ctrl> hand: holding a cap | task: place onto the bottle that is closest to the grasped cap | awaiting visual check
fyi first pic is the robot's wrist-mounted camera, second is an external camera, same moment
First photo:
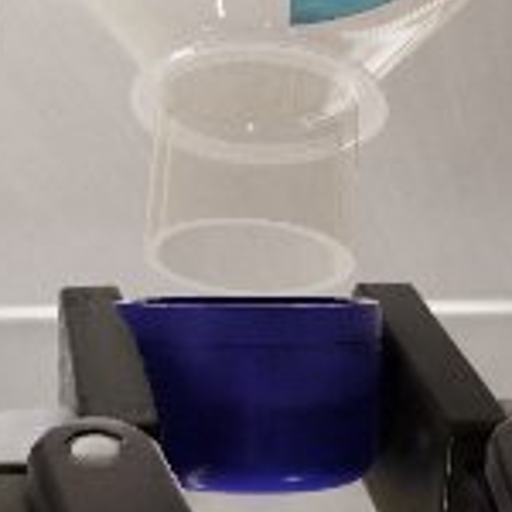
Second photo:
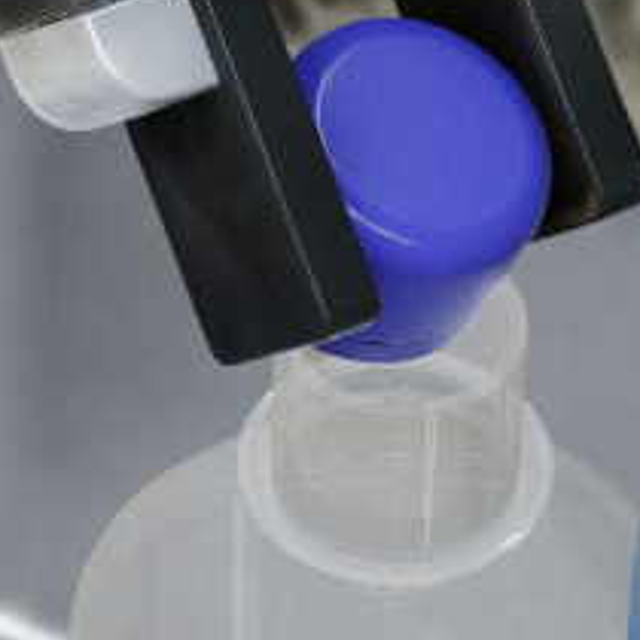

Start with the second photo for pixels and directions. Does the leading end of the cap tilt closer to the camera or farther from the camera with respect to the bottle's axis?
Farther

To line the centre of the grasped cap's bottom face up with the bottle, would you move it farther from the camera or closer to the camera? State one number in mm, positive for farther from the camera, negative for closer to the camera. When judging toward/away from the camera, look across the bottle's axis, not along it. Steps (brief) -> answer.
The second photo: leading end at [351, 231], bottle at [401, 322]
The first photo: leading end at [245, 300], bottle at [247, 259]
Let g be the gap along the axis, d the offset away from the second photo's camera, and s the offset to the right in the second photo
s ≈ -5.2 mm
In the second photo it looks 8.8 mm out along the axis: 0.69 g + 0.73 d = 8.8
In the first photo it looks 4.6 mm out along the axis: 0.93 g - 0.25 d + 0.28 s = 4.6
Solving: g = 7.8 mm, d = 4.7 mm
=> -4.7
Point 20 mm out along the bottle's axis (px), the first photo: [236, 421]
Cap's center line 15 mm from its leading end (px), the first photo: [246, 433]
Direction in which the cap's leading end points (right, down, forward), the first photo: [-0.01, -1.00, 0.04]
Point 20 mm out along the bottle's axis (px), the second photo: [406, 181]
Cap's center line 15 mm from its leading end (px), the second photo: [405, 156]
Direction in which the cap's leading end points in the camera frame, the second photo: [-0.35, 0.50, 0.80]
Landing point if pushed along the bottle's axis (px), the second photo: [349, 286]
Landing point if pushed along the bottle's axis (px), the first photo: [249, 237]
